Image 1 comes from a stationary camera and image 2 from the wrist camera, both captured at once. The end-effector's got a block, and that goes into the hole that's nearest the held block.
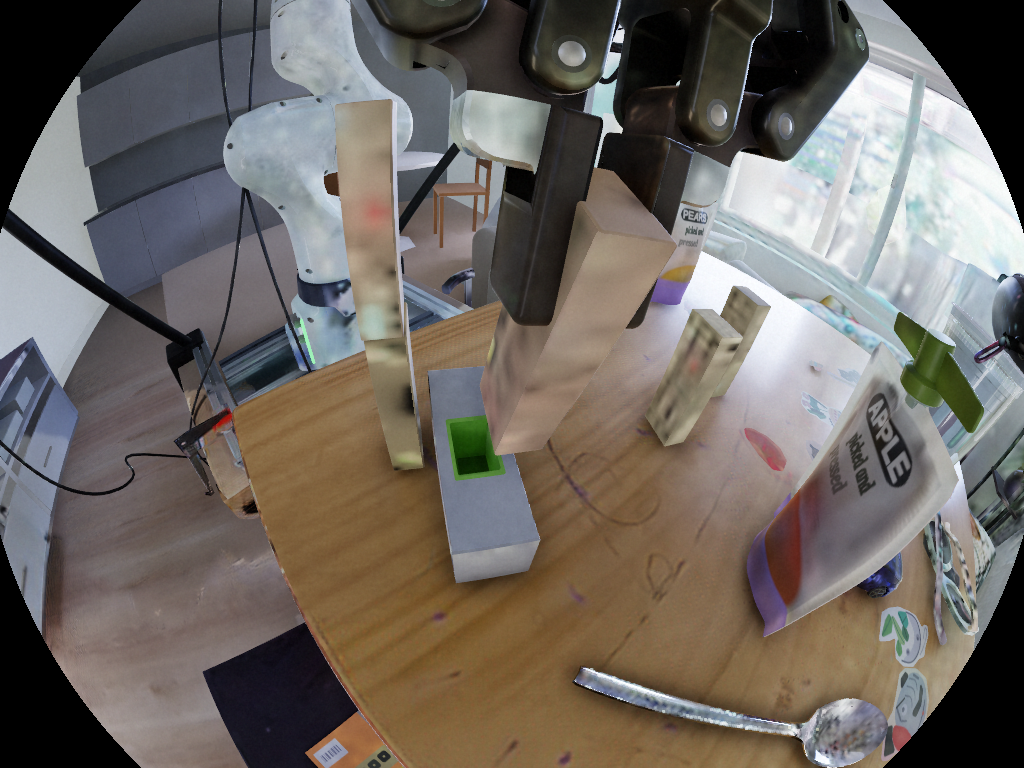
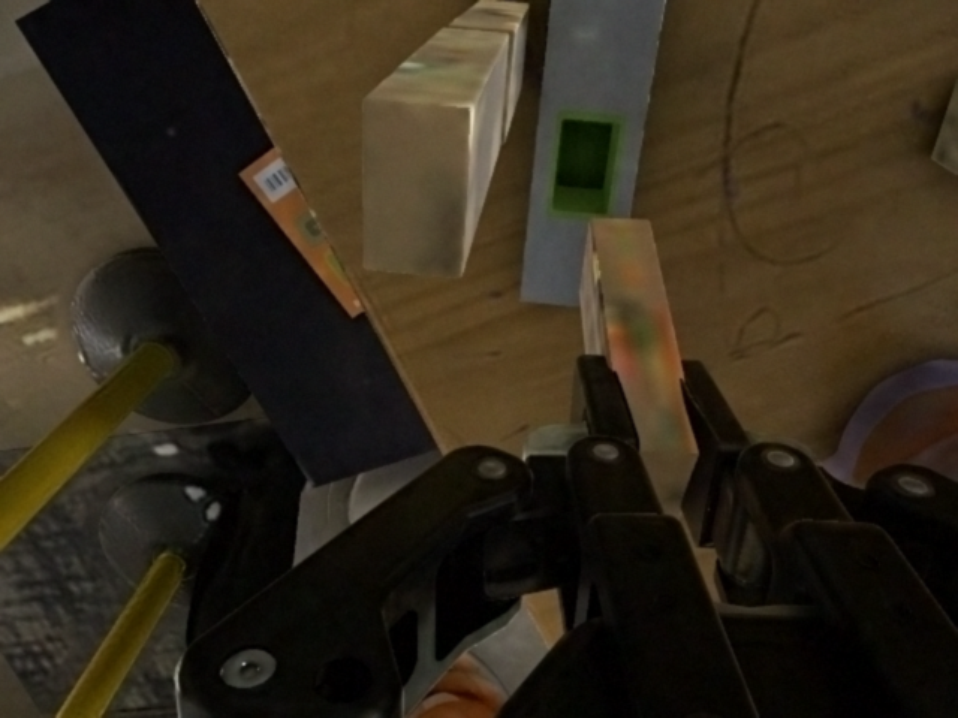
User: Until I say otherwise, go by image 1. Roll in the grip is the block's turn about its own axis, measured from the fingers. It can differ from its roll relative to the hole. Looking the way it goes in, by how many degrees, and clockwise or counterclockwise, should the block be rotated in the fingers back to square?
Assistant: It should be rotated 1.6° clockwise back to square.
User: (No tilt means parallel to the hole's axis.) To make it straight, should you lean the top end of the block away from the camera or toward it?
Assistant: away
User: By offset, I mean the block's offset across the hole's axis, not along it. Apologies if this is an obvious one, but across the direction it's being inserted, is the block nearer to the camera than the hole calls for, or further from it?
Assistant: nearer
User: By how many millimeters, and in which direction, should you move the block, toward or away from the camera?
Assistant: 12 mm away from the camera
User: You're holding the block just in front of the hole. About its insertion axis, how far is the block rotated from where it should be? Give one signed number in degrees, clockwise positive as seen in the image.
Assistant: -2.0°
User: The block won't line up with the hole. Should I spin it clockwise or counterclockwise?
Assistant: Spin it 2.0° clockwise.
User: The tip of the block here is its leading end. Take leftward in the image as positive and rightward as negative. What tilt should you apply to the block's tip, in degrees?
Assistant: -7.7°
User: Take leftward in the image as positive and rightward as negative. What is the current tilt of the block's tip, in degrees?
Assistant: 7.7°
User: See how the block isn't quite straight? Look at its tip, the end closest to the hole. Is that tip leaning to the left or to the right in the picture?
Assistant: Left
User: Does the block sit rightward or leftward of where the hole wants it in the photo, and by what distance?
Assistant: Rightward, 12 mm
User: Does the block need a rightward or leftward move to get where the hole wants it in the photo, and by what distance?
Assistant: Leftward, 12 mm
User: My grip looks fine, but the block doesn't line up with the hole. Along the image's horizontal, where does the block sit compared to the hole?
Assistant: To the right of it.
